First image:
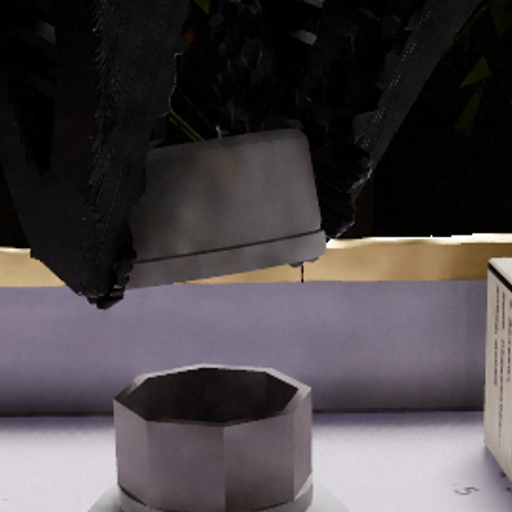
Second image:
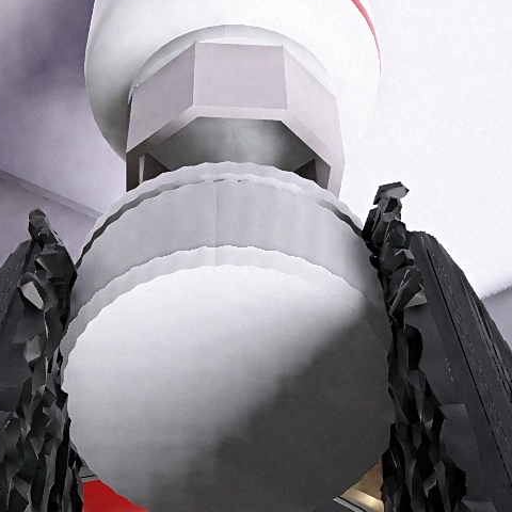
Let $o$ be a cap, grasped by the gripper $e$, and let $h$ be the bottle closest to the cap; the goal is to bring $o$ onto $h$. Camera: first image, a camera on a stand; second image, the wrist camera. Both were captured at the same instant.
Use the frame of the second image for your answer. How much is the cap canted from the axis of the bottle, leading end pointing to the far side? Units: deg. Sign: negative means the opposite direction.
14
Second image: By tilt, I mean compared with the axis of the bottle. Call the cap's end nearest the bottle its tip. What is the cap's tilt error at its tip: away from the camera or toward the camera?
The tip is off by 14° away from the camera.
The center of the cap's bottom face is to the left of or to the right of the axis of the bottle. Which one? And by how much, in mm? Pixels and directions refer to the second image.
0 mm
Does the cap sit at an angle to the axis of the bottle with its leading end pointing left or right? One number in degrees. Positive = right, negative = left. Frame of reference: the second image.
0
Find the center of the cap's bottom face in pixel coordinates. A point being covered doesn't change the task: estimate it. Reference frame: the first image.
(204,272)
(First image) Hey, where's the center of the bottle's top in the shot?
(212,393)
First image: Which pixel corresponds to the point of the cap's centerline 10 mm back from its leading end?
(191,191)
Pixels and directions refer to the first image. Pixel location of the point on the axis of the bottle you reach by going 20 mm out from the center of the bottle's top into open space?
(208,236)
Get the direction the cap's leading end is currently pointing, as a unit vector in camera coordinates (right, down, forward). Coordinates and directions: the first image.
[0.16, 0.98, 0.07]
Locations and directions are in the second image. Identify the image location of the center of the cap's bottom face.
(228,298)
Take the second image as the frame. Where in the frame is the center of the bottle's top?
(233,192)
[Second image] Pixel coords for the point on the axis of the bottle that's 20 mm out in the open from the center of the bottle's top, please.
(234,338)
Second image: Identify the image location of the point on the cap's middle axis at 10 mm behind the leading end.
(228,365)
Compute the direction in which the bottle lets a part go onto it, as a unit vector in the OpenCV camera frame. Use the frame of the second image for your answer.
[0.02, -0.66, 0.75]
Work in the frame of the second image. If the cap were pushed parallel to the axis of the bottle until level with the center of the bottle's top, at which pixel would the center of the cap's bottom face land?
(228,189)
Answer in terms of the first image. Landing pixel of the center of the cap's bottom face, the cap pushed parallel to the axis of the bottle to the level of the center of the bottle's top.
(207,393)
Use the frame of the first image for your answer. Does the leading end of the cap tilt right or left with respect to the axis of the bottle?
right
